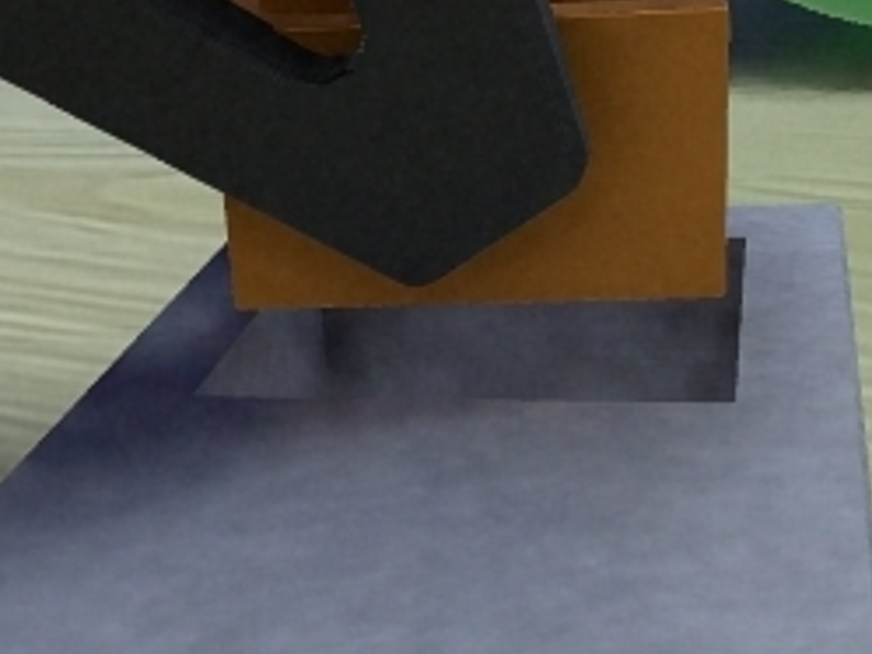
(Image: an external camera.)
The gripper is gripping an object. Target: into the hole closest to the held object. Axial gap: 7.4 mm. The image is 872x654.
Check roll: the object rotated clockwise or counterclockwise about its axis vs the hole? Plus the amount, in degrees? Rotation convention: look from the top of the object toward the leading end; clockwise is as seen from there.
counterclockwise, 6.7°
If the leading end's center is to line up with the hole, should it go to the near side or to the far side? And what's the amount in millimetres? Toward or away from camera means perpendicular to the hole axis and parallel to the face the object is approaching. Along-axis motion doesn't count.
near side, 0.5 mm
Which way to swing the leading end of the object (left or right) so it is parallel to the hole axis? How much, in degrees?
right, 0.5°
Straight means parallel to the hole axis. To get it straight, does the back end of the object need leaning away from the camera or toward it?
Away from the camera
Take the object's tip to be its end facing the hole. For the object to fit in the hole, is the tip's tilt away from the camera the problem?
Yes
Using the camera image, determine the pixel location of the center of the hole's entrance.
(493, 309)
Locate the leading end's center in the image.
(482, 212)
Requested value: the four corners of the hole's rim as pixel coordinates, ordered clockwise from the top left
(314, 240), (746, 237), (735, 403), (192, 396)
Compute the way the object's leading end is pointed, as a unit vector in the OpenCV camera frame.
[0.08, 0.91, 0.41]
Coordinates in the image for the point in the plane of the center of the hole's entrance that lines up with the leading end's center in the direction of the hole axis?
(487, 307)
